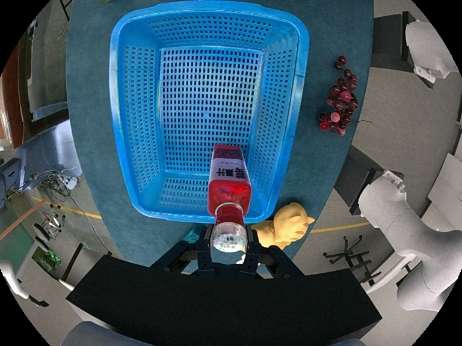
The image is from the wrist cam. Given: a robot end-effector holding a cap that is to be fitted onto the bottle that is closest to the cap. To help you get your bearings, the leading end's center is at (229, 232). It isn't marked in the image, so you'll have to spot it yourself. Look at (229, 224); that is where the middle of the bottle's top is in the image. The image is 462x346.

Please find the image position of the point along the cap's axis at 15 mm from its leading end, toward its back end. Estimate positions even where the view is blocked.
(228, 242)
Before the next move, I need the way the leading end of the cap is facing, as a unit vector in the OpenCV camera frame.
[0.03, -0.53, 0.85]
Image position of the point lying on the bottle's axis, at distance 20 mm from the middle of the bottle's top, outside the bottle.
(230, 237)
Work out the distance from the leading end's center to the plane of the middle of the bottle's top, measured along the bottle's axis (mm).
3.2 mm
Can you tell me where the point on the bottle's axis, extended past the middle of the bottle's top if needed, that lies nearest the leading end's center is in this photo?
(229, 226)
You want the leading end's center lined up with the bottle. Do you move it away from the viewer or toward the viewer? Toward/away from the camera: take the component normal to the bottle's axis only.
Toward
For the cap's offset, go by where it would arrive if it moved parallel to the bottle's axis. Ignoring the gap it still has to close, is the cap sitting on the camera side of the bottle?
No
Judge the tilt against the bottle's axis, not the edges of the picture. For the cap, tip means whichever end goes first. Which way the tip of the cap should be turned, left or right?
It should be turned to the left.
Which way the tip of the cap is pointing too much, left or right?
It points too much to the right.
